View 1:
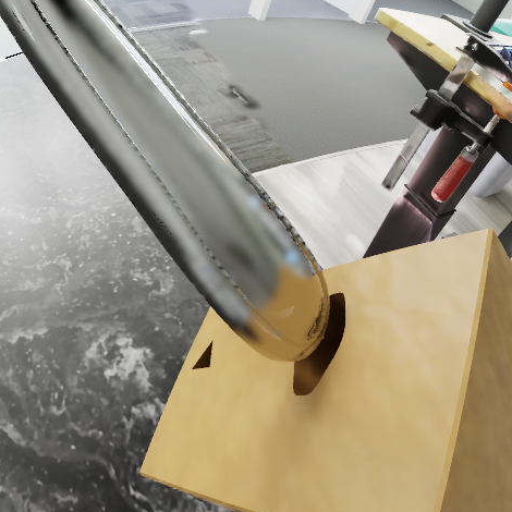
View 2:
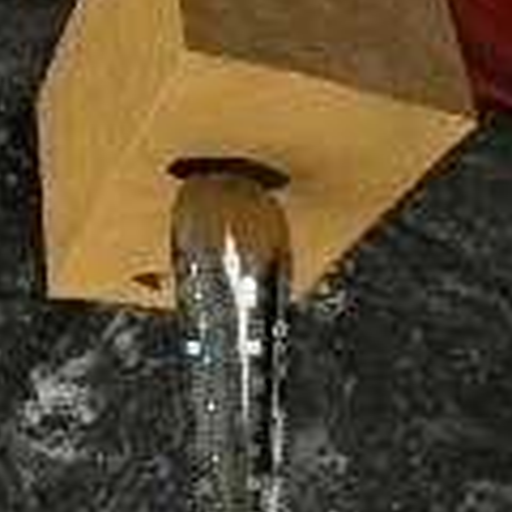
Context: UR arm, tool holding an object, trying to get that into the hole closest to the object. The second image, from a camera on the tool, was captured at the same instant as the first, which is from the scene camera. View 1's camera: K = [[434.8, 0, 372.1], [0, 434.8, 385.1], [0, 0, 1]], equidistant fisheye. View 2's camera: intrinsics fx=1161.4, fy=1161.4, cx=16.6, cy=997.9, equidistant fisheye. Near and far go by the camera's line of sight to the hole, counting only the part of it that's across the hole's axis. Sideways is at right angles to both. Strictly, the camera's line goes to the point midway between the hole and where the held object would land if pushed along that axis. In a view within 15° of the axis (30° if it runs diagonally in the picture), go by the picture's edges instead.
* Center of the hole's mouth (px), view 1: [319, 341]
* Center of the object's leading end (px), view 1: [316, 338]
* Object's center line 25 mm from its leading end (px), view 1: [234, 239]
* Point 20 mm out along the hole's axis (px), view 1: [241, 278]
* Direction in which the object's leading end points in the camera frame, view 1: [0.43, 0.55, 0.71]
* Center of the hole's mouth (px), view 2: [229, 174]
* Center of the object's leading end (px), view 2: [228, 177]
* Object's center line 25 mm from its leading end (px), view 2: [233, 278]
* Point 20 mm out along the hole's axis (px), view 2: [240, 262]
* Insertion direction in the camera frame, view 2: [-0.04, -1.00, -0.09]
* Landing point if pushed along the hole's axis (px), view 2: [228, 174]
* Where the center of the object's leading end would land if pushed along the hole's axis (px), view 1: [319, 340]
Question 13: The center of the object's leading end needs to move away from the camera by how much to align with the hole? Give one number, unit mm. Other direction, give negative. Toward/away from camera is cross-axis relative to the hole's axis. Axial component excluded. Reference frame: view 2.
0.0
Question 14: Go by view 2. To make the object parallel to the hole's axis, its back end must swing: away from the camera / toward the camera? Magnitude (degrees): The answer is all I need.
Away, 9°
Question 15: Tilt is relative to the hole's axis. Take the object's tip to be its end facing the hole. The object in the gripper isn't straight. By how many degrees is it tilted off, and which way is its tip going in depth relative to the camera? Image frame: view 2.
9°, tip away from the camera
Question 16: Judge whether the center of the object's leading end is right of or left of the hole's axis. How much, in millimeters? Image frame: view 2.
Left, 0.1 mm
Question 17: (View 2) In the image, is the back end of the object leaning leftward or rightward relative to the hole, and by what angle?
Leftward, 3°
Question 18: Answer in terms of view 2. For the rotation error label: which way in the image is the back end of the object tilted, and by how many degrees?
Left, 3°
